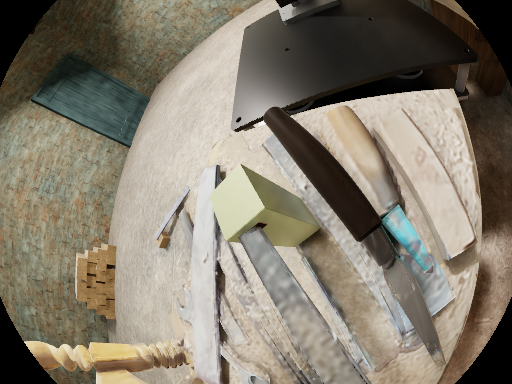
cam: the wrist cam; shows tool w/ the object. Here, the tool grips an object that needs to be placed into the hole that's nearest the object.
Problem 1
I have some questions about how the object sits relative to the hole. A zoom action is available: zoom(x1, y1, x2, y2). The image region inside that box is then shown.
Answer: zoom(200, 180, 310, 290)
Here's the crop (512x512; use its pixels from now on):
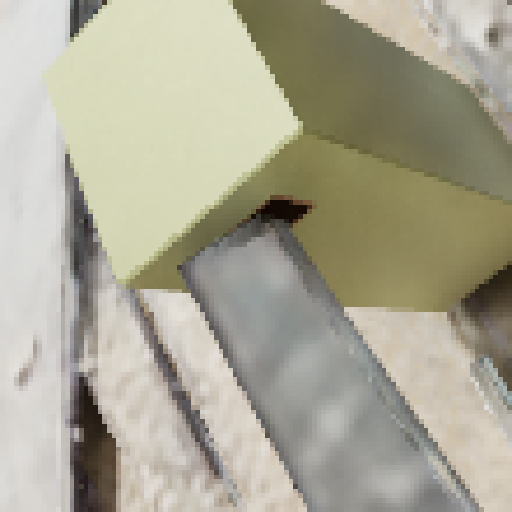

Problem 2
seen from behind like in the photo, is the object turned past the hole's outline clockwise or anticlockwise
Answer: clockwise

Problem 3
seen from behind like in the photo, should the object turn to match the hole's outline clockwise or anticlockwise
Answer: anticlockwise

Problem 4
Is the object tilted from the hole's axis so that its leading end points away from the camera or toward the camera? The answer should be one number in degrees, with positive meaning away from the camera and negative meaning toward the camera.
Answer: -2

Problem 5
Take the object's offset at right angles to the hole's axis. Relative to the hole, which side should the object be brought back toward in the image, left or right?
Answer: Right

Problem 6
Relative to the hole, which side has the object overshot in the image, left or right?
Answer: Left
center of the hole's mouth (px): (252, 236)
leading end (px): (228, 240)
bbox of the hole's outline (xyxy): [191, 197, 313, 272]
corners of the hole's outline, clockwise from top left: (191, 266), (273, 197), (313, 207), (234, 272)
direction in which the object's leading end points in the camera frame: [-0.49, -0.70, 0.53]
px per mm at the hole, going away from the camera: 3.2

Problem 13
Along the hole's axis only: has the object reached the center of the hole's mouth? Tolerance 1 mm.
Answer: yes
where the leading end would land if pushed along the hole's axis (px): (226, 236)
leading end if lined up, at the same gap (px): (254, 241)
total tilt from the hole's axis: 5°
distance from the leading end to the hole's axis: 4.7 mm
